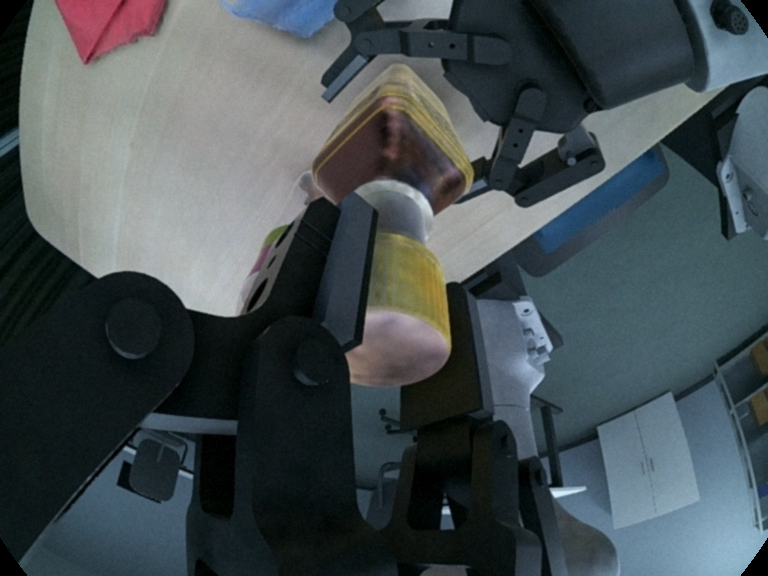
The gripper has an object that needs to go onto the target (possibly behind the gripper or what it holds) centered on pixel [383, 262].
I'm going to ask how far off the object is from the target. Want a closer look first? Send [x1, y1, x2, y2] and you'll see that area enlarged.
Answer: [280, 130, 520, 370]
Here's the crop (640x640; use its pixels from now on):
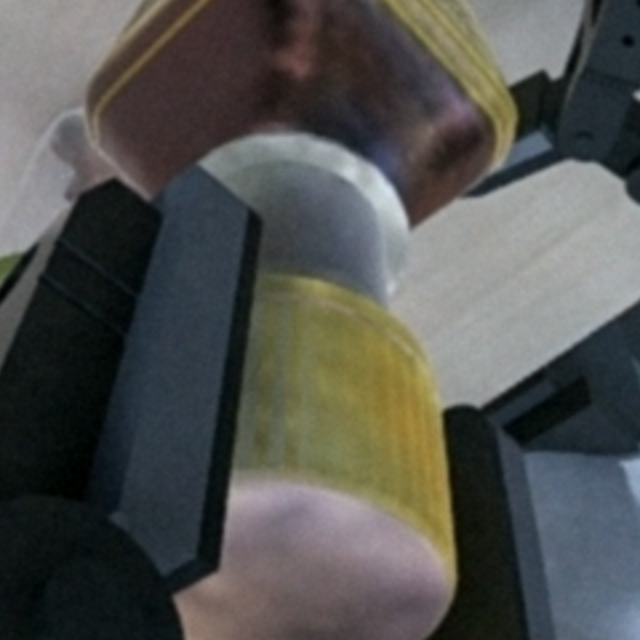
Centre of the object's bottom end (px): (272, 407)
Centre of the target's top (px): (276, 353)
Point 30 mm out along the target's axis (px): (256, 583)
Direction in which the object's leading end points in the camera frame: [0.04, -0.72, 0.70]
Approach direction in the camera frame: [0.06, -0.72, 0.69]

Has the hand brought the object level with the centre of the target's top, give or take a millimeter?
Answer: No
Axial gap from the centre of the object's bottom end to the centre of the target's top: 12.4 mm
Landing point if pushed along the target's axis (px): (279, 325)

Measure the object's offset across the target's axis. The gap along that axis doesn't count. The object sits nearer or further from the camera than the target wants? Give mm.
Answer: Nearer, 4.0 mm.

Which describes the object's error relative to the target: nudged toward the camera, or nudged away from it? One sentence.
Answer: It's nudged toward the camera.
